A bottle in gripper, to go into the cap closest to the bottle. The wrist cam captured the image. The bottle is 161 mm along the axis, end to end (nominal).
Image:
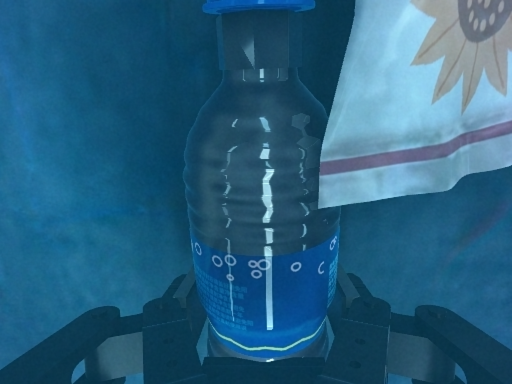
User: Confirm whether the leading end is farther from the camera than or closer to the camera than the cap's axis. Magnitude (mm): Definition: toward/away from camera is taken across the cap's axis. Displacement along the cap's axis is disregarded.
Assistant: Unclear from this view: somewhere between 10.0 mm closer and 5.0 mm farther. I'd look again from closer, or from another side.

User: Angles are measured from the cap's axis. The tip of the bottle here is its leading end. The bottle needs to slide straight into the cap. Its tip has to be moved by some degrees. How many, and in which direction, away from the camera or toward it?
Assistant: 3.7 degrees, toward the camera.

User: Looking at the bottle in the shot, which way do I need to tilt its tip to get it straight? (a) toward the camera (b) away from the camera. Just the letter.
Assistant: a
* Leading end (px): [258, 16]
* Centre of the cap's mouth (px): [258, 10]
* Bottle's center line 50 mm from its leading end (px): [262, 173]
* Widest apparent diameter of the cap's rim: 85 px
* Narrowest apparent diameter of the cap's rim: 8 px
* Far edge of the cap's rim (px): [258, 13]
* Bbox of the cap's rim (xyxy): [215, 5, 301, 13]
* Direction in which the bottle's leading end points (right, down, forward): [-0.03, -0.93, -0.36]
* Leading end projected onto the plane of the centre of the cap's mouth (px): [258, 10]
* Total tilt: 3.7°
